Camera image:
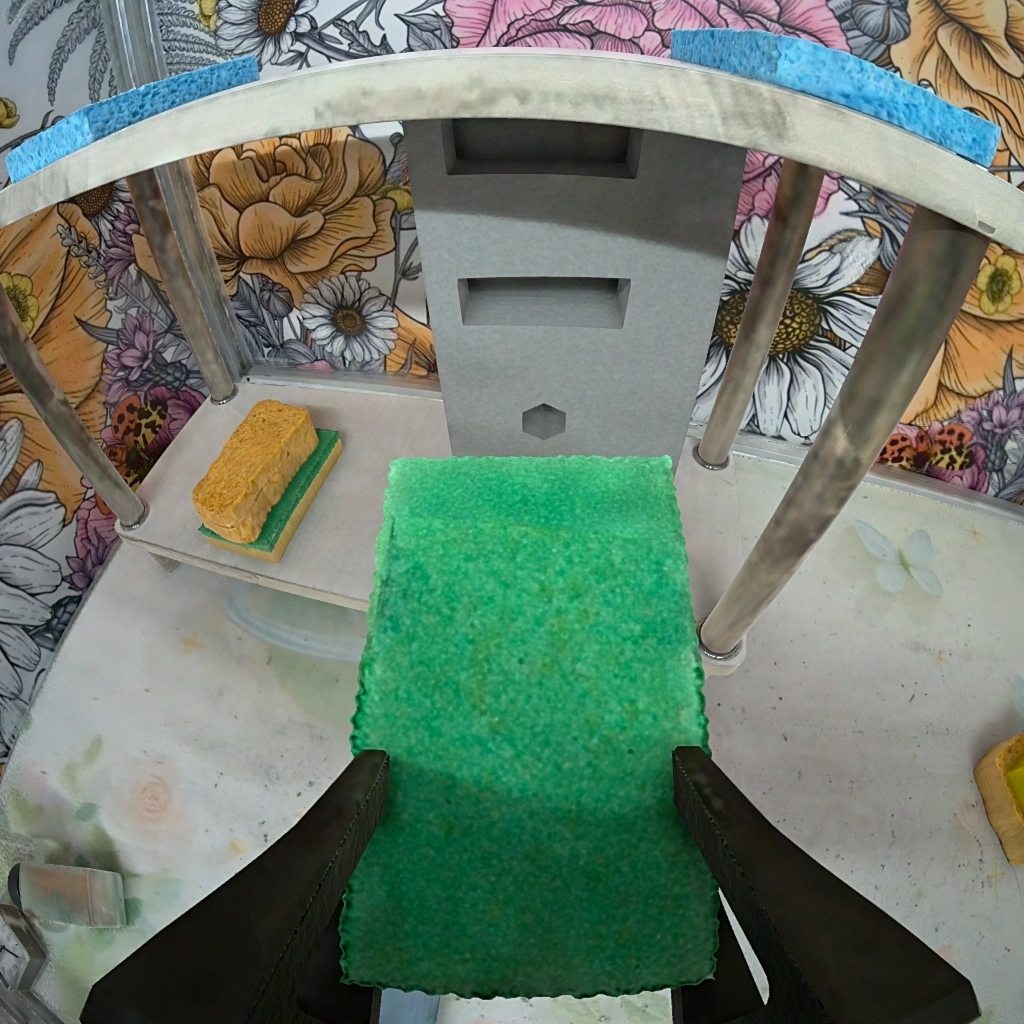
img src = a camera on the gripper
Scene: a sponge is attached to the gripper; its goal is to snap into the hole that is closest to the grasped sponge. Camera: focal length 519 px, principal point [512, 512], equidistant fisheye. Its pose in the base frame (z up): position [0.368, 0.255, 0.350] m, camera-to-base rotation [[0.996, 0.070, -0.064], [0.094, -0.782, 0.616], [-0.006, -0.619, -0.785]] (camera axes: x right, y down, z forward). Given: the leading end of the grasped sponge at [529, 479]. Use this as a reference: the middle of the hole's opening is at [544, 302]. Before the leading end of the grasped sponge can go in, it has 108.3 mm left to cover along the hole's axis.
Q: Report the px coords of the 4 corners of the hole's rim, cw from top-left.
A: [456, 278], [630, 278], [625, 329], [462, 328]

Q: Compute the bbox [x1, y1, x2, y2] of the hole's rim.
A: [456, 278, 630, 329]

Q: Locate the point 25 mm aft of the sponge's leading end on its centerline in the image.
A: [530, 567]

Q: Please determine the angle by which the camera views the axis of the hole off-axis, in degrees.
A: 28.6

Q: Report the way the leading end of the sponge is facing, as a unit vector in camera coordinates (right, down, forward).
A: [0.02, -0.85, 0.53]

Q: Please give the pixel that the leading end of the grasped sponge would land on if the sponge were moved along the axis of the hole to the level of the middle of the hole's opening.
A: [533, 285]

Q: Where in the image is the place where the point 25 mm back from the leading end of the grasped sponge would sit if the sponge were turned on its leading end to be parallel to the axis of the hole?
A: [528, 562]

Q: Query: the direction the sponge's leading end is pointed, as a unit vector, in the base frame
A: [-0.08, 0.99, 0.10]

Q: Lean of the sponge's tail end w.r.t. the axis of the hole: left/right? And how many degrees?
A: 1.0 degrees right

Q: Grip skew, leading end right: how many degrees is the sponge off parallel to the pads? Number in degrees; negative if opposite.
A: 0.2

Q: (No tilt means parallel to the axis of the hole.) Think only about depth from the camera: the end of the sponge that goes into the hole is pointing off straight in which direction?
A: Toward the camera

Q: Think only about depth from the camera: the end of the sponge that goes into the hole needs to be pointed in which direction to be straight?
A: Away from the camera

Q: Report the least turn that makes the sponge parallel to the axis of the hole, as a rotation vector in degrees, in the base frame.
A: [-6, 0, -1]

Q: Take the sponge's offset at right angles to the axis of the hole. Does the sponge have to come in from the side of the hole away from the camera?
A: No

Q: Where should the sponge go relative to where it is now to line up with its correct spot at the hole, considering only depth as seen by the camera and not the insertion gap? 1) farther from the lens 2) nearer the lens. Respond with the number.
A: 1
